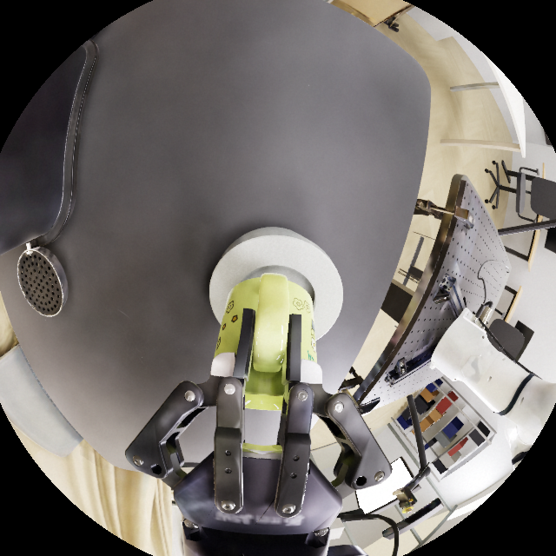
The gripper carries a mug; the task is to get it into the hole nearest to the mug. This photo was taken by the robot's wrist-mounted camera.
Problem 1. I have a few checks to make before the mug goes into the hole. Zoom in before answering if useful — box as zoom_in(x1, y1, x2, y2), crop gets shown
zoom_in(150, 210, 370, 430)
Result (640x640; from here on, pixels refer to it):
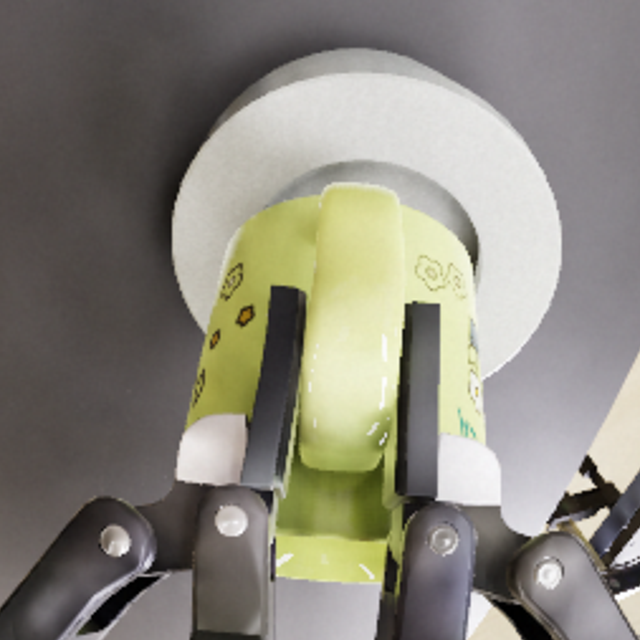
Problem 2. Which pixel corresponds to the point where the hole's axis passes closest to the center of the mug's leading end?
(362,297)
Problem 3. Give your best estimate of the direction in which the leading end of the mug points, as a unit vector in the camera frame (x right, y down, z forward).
[0.04, -0.74, 0.68]
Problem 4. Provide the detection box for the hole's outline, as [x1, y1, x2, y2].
[248, 160, 482, 360]
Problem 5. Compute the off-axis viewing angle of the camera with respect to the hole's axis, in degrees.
32°
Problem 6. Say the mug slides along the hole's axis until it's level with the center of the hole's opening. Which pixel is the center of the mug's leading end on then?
(351,249)
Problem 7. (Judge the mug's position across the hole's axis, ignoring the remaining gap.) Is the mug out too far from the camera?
No
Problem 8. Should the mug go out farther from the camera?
Yes
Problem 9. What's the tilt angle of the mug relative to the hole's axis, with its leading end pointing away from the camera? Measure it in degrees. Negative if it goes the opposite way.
-22
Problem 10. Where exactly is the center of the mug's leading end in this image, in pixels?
(347,275)
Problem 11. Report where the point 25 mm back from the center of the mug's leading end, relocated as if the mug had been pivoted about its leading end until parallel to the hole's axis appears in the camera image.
(342,319)
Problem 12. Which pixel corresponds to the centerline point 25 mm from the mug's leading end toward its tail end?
(342,340)
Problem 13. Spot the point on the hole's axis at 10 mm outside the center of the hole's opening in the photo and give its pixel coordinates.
(363,285)
